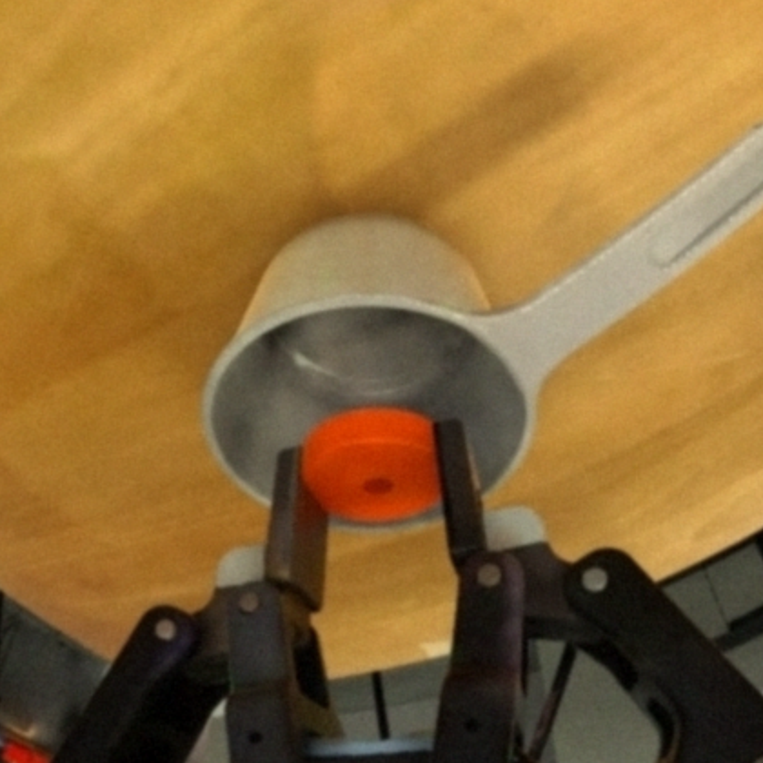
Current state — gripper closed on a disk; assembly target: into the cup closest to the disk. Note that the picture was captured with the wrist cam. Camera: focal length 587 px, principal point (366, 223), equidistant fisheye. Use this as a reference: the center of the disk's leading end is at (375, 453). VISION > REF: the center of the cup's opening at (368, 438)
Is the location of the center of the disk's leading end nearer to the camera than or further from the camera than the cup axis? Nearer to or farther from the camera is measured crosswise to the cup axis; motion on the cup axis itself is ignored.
Further
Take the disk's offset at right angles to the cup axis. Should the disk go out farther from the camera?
No
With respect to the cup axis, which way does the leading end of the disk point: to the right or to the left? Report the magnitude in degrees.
1.9° left
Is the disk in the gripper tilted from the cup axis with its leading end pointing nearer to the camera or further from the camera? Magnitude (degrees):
6.8° nearer
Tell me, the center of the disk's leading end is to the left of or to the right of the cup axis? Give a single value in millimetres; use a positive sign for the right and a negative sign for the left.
1.7
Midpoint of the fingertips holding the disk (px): (377, 455)
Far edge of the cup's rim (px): (369, 528)
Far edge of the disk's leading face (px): (375, 491)
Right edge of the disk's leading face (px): (448, 450)
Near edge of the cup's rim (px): (368, 306)
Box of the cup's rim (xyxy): [212, 307, 526, 528]
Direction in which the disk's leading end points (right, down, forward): [-0.02, -0.53, 0.85]
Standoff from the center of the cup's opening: 4.2 mm
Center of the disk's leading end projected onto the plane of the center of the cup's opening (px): (375, 441)
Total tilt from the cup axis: 7.0°
